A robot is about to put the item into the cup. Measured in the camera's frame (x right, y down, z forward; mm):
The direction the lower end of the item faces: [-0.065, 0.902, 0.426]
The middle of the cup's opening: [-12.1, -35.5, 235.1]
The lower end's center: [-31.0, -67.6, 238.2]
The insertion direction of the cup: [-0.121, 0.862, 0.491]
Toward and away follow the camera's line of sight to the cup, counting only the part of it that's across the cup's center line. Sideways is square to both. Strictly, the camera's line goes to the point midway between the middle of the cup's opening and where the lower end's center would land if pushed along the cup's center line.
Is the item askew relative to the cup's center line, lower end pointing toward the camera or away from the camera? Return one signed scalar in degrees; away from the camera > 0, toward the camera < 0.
-5

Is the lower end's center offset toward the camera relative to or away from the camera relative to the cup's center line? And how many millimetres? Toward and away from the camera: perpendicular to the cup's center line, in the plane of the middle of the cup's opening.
19.8 mm away

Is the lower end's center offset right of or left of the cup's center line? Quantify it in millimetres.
20.9 mm left

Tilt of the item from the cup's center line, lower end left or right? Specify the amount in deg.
3° right
